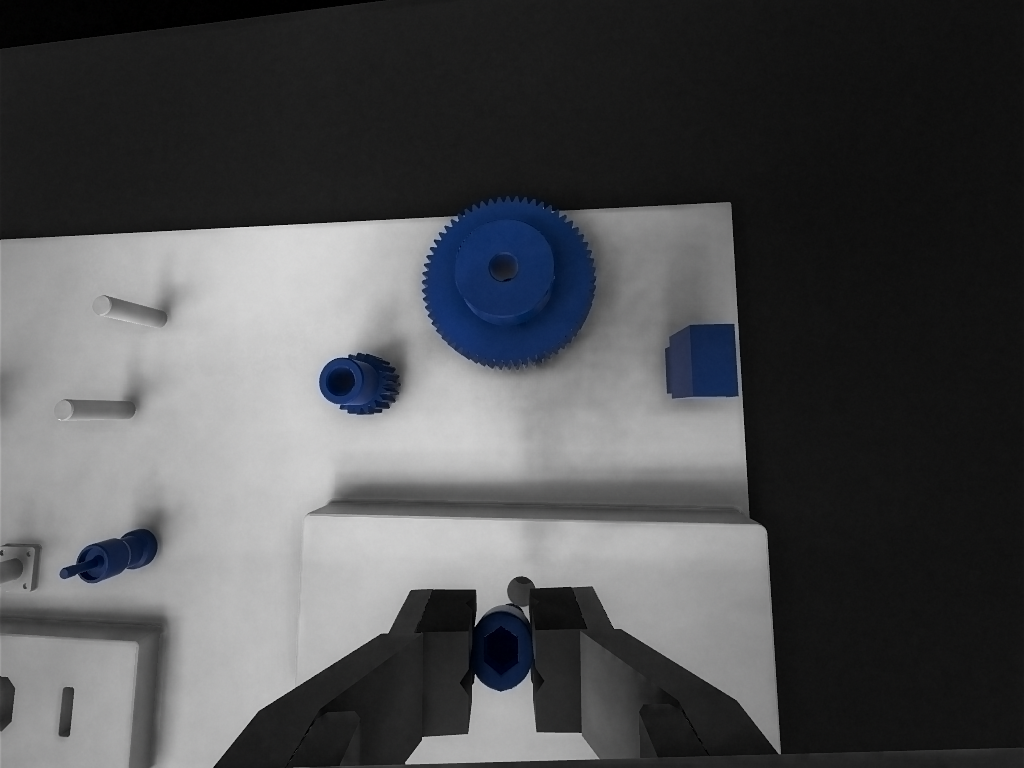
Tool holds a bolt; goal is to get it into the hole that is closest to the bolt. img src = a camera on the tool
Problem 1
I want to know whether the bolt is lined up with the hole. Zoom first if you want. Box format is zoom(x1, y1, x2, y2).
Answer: zoom(360, 518, 610, 768)
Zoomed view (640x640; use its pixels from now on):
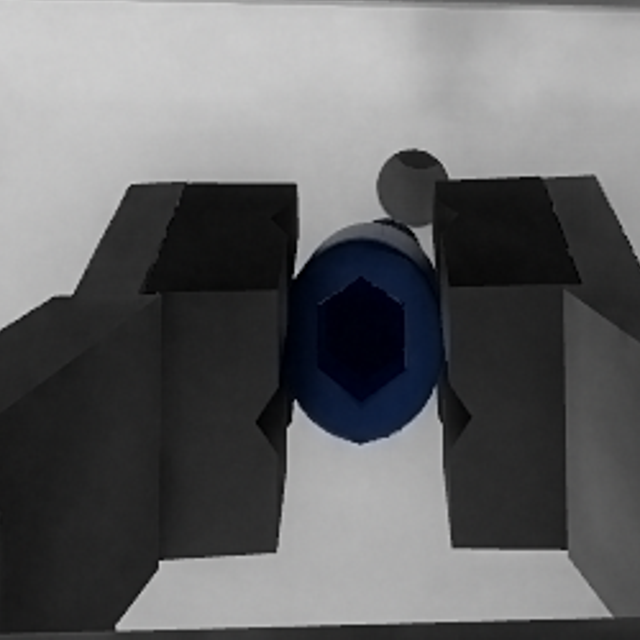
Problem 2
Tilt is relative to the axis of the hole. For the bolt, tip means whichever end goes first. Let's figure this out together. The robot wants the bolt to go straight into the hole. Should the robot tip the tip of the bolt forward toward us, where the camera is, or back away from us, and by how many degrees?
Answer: Forward toward us, 20.7 degrees.
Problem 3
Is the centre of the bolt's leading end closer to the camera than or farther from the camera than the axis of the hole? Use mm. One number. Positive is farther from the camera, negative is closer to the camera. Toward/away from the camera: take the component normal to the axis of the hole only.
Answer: -0.1
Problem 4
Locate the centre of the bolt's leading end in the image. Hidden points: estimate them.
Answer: (385, 263)
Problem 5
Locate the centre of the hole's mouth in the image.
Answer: (413, 188)
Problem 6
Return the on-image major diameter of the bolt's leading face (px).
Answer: 95 px
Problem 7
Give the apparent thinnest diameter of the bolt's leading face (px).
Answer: 78 px
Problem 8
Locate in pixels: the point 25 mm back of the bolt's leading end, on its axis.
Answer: (364, 326)
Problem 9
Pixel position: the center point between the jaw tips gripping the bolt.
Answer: (365, 251)
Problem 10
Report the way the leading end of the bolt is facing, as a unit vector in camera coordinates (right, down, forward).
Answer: [0.07, 0.43, 0.90]
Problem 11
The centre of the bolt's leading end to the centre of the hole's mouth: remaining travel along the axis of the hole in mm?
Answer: 16.0 mm
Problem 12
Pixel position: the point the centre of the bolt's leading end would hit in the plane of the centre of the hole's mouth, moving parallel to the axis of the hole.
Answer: (397, 184)
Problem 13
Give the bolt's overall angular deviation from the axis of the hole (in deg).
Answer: 20.8°
